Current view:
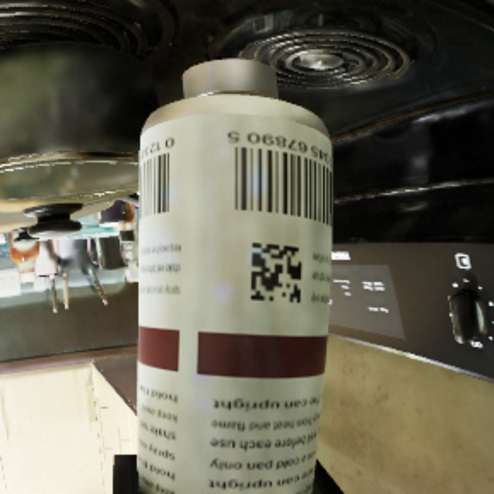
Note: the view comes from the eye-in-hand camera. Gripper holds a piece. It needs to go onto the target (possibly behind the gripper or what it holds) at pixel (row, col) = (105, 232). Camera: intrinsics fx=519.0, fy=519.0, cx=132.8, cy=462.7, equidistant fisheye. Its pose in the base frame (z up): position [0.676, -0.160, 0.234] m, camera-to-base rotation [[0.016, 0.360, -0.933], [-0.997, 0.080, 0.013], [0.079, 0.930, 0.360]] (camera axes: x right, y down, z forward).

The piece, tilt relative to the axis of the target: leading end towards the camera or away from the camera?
away

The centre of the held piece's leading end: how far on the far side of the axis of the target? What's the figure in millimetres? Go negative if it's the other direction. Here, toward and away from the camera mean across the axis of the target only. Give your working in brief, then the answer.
Leading end at (235, 124), target at (232, 105)
Gap along the axis ≈ 5.4 mm
Pushed straight on, it lands at (234, 107)
Its miss has a component of 1.8 px away from the camera
Scale that way ≈ 1.01 px/mm
Offset = 1.8 / 1.01 = 1.8 mm
=> +1.8

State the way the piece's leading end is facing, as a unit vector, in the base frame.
[-0.04, -0.09, -1.00]

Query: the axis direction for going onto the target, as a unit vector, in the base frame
[0.00, 0.00, -1.00]

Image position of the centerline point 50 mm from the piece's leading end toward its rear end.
(234, 295)

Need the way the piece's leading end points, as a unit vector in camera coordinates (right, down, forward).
[0.01, -0.95, -0.32]

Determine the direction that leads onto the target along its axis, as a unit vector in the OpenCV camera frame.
[-0.08, -0.93, -0.36]

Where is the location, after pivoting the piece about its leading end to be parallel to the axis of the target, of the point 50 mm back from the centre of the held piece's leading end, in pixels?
(248, 295)

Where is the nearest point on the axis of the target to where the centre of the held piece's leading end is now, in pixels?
(234, 123)
